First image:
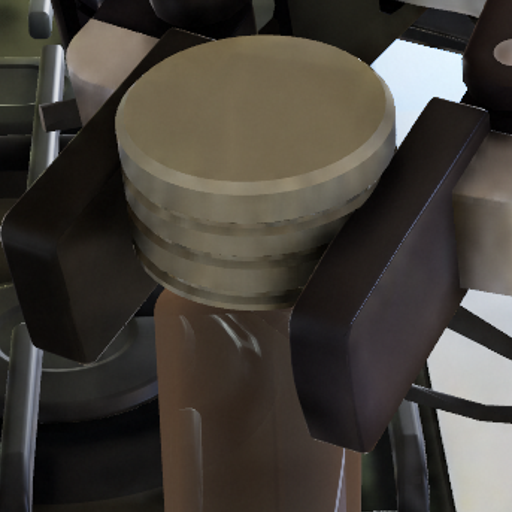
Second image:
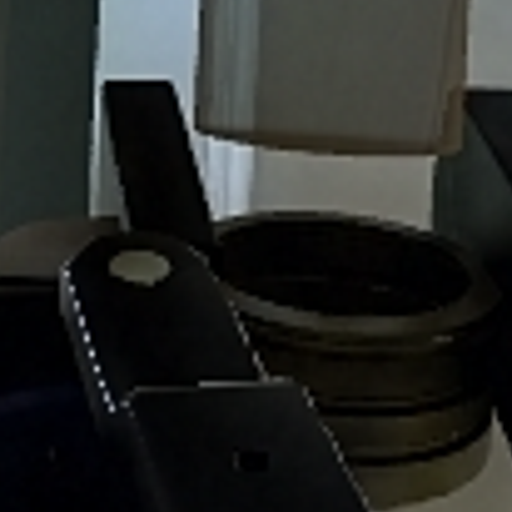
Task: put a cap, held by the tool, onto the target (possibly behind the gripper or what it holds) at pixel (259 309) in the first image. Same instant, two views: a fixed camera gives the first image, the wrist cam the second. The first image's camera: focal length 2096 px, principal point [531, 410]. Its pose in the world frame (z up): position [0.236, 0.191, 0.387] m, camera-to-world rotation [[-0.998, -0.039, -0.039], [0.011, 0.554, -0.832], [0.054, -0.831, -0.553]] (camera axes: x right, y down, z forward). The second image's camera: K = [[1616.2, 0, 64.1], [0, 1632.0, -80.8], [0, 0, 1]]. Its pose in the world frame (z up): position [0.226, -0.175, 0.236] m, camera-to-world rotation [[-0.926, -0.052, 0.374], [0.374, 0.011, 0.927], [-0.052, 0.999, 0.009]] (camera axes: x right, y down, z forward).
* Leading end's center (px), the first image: [266, 227]
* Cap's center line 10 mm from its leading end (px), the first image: [260, 156]
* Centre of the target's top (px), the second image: [325, 135]
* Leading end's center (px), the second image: [336, 264]
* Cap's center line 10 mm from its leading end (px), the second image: [329, 364]
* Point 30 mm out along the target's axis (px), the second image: [308, 456]
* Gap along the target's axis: 12.2 mm
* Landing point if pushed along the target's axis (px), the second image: [343, 134]
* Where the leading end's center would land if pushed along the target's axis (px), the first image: [268, 317]

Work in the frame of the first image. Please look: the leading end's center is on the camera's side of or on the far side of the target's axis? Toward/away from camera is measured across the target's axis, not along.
Camera's side

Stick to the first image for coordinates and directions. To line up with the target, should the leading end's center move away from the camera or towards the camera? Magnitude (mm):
2.0 mm away

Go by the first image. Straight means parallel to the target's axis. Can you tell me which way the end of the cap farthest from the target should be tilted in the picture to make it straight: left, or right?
Right

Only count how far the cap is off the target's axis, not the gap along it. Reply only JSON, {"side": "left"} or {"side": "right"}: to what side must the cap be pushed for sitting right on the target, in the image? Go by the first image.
{"side": "left"}

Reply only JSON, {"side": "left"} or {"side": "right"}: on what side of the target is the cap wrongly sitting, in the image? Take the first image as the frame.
{"side": "right"}

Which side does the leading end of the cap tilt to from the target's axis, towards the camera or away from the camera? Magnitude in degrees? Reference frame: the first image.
8° away

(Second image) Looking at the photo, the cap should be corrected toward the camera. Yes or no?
Yes
